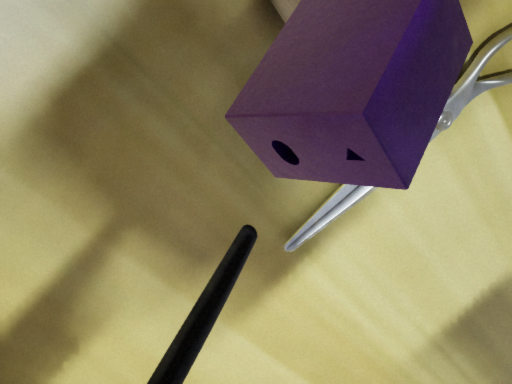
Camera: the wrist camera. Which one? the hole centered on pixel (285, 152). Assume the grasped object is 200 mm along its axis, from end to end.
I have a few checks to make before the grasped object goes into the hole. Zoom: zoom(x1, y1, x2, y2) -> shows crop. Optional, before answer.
zoom(110, 74, 420, 384)
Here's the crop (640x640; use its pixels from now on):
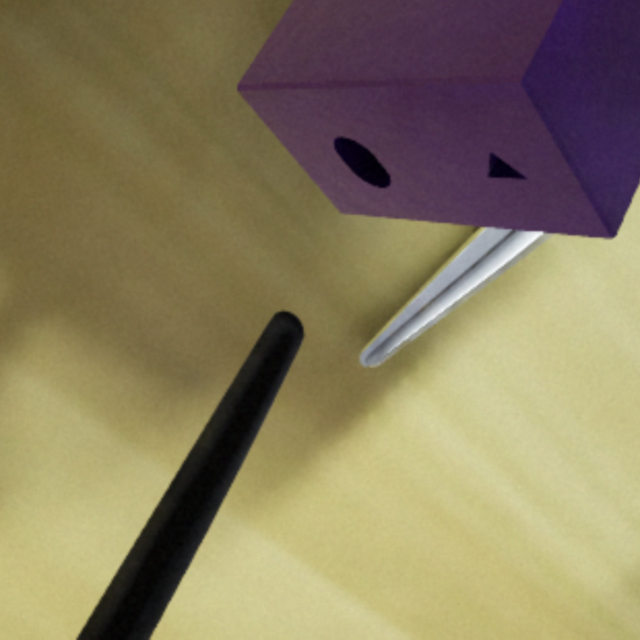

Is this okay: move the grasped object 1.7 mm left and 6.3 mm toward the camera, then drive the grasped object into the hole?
Yes. It's already straight, so go ahead.
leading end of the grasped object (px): [294, 316]
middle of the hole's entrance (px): [362, 163]
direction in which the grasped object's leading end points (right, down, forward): [0.47, -0.81, 0.36]
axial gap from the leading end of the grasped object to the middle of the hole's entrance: 14.6 mm
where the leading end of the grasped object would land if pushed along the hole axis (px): [362, 196]
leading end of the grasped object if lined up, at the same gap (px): [289, 288]
